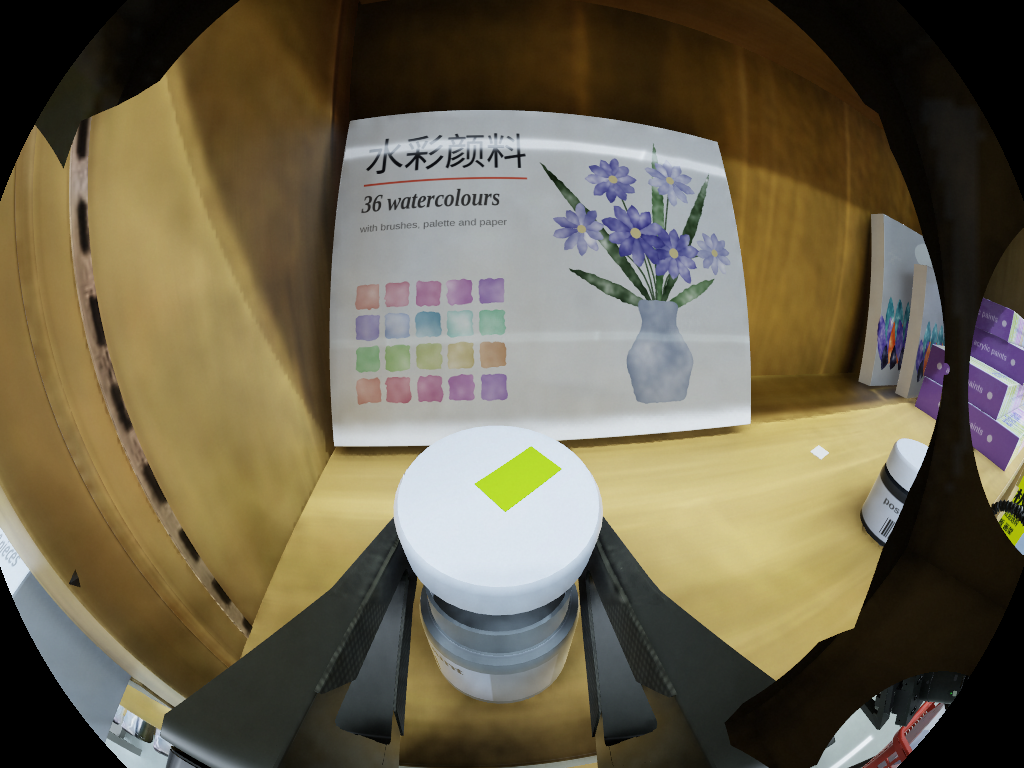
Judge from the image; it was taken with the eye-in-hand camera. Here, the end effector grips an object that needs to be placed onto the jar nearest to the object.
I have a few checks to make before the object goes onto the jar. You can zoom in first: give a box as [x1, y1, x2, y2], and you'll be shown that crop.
[330, 440, 610, 720]
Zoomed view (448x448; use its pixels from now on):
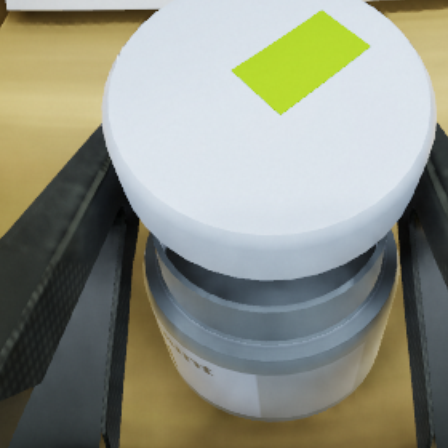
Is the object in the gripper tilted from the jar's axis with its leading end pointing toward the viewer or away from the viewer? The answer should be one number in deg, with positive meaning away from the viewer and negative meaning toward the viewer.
12
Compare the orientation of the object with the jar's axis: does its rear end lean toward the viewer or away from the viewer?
Toward
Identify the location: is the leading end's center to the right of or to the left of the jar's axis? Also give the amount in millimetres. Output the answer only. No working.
0.2 mm right
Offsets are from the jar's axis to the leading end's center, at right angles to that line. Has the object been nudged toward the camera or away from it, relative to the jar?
Away from it
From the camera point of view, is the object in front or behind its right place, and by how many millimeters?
Behind, 0.7 mm
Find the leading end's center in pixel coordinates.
(268, 139)
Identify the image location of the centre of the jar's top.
(269, 209)
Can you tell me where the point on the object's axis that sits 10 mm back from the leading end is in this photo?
(269, 102)
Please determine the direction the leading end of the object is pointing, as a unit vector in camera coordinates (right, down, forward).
[-0.03, 0.81, 0.59]
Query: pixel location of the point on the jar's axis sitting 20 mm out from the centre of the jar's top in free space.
(267, 129)
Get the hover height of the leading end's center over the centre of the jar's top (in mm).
17.0
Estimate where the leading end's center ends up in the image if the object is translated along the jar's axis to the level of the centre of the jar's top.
(270, 206)
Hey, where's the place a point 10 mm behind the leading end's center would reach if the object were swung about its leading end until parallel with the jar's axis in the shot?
(267, 91)
